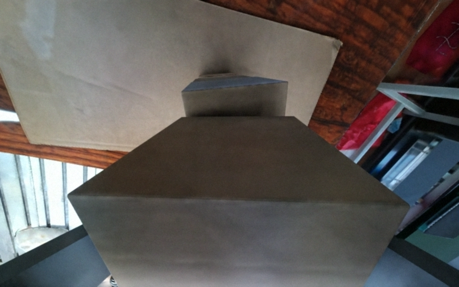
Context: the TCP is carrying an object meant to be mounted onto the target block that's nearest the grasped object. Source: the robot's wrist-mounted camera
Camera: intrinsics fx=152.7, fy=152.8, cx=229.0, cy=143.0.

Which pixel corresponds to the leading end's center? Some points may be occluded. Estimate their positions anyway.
(236, 166)
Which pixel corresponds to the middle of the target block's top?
(238, 138)
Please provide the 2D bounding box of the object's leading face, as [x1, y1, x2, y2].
[181, 115, 294, 205]
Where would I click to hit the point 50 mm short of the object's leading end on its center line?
(232, 254)
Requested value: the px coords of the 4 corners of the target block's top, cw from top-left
(179, 91), (289, 81), (280, 171), (198, 183)
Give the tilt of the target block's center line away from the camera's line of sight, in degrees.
27°
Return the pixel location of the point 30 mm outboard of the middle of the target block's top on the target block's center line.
(251, 165)
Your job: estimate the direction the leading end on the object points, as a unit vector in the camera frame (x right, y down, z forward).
[0.07, -0.40, 0.92]
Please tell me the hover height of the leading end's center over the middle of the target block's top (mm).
9.4 mm
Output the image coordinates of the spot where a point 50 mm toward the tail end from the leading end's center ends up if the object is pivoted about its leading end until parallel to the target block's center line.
(265, 257)
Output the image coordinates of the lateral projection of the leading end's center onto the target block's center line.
(241, 145)
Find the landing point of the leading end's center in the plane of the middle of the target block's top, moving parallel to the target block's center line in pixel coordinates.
(233, 157)
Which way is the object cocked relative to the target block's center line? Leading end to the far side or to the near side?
far side
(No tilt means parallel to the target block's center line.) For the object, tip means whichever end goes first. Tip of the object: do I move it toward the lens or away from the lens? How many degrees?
Toward the lens, 6°
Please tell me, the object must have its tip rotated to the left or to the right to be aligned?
To the left.
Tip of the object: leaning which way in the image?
Right
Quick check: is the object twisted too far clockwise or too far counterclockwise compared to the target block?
clockwise
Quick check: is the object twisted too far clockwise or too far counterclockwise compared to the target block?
clockwise
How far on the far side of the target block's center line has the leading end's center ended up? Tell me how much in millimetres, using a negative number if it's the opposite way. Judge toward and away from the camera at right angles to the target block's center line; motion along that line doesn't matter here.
12.0
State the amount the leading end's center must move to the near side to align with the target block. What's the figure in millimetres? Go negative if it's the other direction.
12.0
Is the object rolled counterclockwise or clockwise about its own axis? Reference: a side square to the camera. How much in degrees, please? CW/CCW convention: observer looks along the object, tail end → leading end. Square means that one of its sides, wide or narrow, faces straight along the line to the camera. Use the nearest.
counterclockwise, 2°
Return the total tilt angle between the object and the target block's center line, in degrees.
12°
